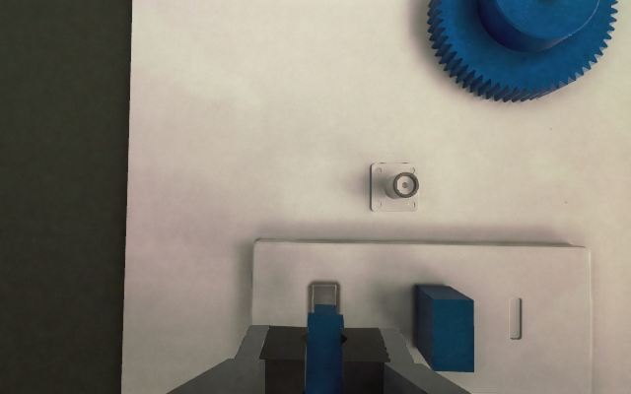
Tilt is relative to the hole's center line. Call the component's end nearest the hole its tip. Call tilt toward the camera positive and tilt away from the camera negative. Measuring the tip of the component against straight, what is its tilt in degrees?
+7°
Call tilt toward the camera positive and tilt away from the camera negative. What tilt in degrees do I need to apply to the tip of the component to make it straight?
-7°
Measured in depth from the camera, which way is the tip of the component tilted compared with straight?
Toward the camera
